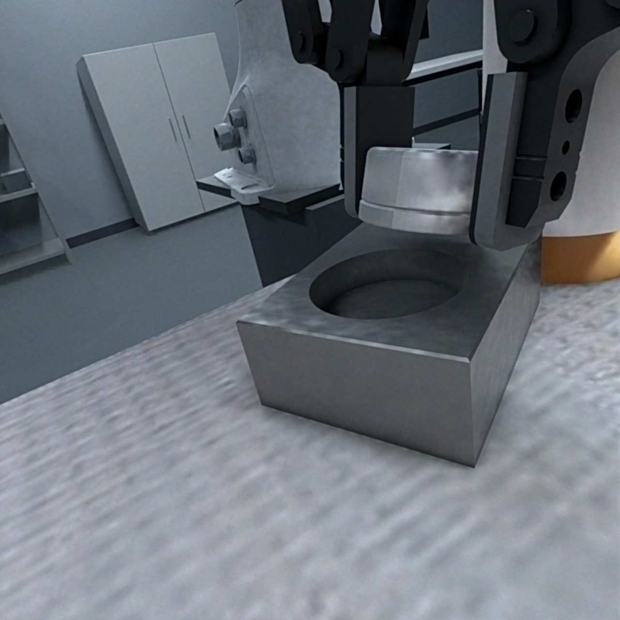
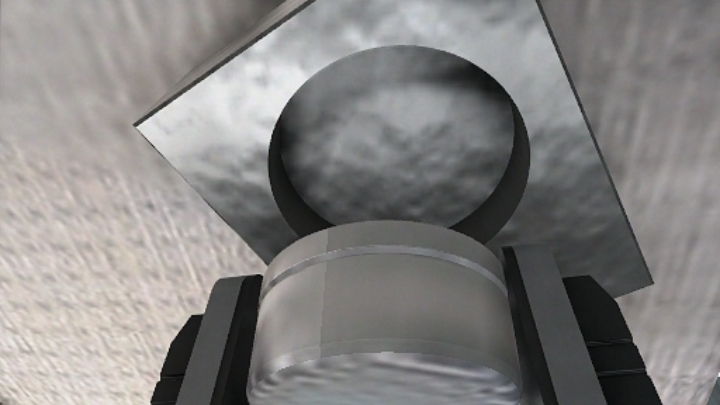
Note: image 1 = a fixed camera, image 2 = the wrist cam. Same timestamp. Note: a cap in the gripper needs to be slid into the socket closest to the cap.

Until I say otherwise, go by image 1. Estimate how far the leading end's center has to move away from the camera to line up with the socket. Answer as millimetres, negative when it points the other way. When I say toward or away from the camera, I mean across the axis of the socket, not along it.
-6.6
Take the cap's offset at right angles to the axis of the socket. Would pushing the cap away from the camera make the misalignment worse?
Yes
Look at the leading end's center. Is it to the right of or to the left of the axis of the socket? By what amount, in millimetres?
right, 14.2 mm
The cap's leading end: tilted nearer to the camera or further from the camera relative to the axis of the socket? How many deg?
nearer, 10°
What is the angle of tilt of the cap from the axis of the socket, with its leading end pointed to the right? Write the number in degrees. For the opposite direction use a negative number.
-12
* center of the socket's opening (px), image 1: (385, 279)
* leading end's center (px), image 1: (430, 221)
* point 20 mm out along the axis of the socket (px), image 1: (376, 212)
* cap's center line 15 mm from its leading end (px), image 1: (438, 165)
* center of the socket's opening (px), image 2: (397, 177)
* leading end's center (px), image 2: (383, 294)
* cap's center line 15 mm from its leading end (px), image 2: (386, 382)
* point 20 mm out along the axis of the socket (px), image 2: (402, 248)
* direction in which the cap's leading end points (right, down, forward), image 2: [0.00, -0.75, 0.66]
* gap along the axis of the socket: 13.1 mm
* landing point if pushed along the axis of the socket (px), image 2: (382, 246)
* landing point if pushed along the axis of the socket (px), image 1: (434, 263)
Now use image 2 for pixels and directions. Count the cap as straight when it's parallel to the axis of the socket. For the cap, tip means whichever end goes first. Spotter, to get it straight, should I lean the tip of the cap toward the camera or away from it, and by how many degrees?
Away from the camera, 16°
